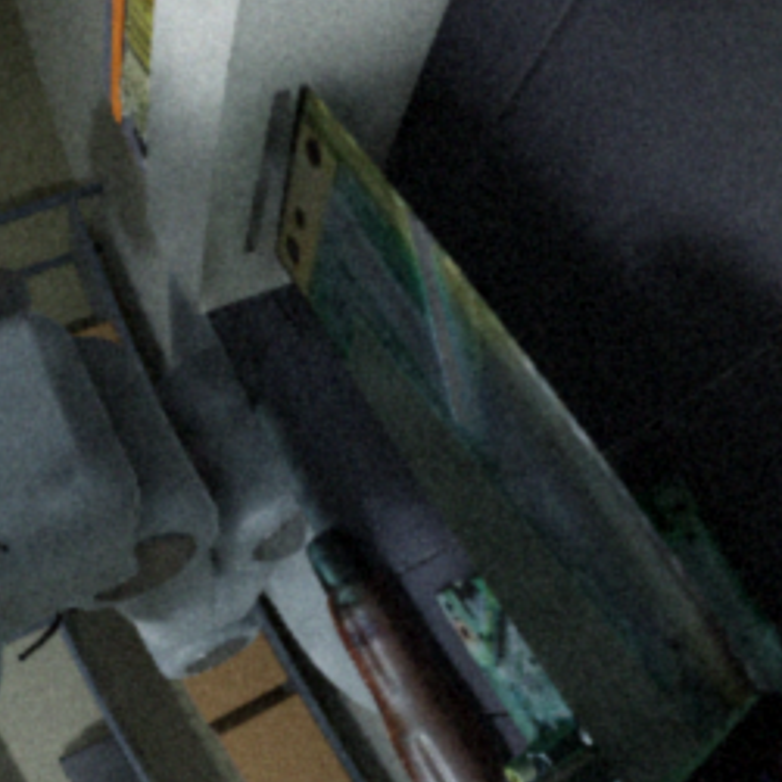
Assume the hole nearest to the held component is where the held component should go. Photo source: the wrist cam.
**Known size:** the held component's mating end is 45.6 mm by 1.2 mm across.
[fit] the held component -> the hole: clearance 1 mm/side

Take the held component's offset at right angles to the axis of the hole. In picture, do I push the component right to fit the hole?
No

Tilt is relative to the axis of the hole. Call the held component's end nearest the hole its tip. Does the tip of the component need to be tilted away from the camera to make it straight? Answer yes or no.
no
